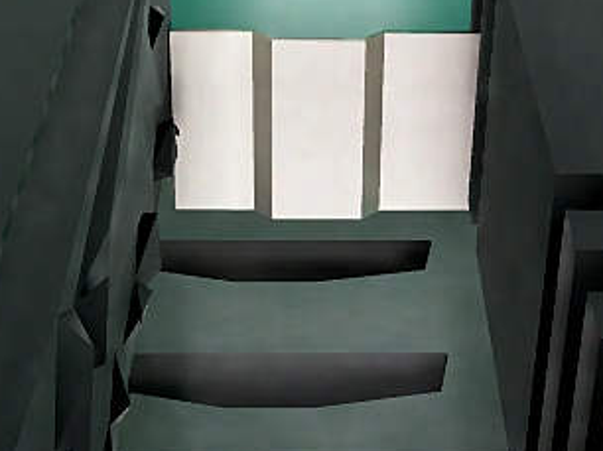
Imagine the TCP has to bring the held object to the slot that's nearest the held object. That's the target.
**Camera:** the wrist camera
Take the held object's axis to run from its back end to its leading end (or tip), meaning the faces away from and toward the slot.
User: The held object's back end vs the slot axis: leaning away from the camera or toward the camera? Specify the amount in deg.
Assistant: Away, 1°
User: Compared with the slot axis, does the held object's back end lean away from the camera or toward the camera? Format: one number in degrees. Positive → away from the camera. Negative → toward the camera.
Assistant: 1
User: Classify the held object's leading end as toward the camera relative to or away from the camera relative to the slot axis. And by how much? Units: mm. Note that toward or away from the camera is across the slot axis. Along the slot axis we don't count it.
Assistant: Toward, 0.5 mm
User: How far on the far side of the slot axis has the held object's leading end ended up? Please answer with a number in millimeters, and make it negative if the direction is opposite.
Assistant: -0.5
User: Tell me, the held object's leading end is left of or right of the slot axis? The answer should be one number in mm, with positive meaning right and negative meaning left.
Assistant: 2.4
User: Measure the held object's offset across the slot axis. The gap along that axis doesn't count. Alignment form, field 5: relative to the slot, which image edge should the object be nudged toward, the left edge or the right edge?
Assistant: Left edge
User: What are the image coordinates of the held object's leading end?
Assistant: [330, 204]
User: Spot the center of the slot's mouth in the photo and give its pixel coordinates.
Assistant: [285, 379]
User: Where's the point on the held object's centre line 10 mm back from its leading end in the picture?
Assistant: [333, 31]
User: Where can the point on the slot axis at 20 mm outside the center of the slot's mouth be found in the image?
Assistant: [285, 62]
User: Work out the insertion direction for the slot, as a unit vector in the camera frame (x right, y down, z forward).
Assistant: [-0.02, 0.92, 0.40]
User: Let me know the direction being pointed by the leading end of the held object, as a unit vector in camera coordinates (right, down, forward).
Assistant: [-0.02, 0.92, 0.38]
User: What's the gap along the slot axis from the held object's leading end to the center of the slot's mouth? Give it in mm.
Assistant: 12.0 mm
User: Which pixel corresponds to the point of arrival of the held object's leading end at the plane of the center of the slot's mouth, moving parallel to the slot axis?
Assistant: [328, 386]
